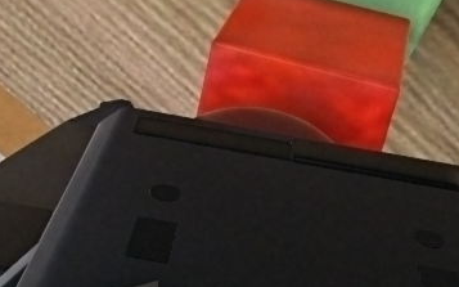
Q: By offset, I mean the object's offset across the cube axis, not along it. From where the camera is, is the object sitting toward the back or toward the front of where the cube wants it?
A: back
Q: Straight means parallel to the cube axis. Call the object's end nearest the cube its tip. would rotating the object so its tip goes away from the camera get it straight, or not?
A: yes
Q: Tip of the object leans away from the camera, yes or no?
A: No
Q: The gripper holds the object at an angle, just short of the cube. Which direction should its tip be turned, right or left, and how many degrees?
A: Right, 9 degrees
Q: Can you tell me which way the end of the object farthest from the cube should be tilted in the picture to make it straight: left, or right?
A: Left
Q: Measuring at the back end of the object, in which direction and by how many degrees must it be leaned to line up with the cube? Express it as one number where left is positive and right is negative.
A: +9°
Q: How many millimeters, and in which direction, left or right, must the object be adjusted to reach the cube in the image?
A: 3 mm, right
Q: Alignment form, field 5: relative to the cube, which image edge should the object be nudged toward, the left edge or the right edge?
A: Right edge
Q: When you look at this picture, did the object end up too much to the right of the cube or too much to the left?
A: left
